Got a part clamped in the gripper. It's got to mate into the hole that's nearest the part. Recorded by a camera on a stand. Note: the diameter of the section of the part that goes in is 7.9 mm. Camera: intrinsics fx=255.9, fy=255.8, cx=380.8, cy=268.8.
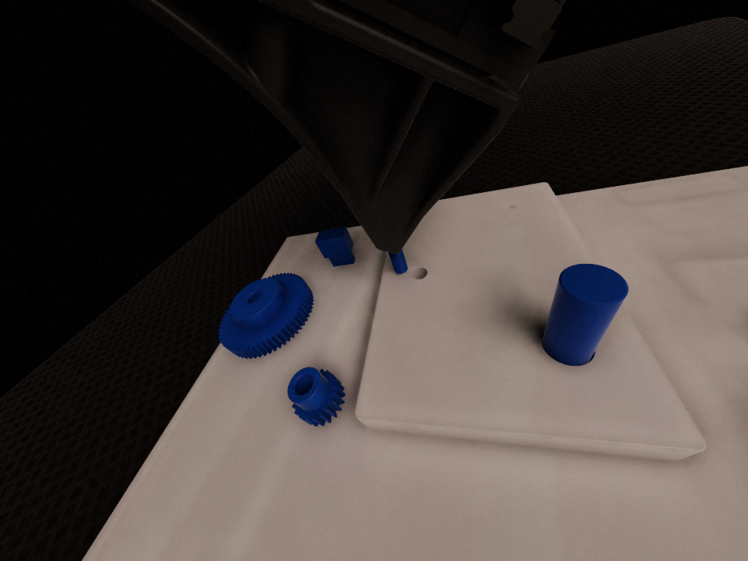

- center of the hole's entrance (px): [419, 273]
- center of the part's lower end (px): [401, 269]
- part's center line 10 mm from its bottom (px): [397, 256]
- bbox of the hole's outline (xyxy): [411, 267, 427, 279]
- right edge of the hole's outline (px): [427, 271]
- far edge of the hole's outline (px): [417, 268]
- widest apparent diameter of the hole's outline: 16 px
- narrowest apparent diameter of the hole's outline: 11 px
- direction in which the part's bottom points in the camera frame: [0.27, 0.69, 0.67]
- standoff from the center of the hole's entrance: 2 mm
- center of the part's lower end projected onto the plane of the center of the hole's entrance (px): [401, 271]
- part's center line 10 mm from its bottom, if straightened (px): [397, 256]
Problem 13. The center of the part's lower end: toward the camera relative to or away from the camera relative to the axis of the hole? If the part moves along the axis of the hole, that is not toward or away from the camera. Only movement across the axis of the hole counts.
away
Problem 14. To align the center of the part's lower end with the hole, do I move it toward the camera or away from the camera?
toward
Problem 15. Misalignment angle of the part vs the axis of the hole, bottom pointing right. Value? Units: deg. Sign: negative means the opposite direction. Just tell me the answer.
0
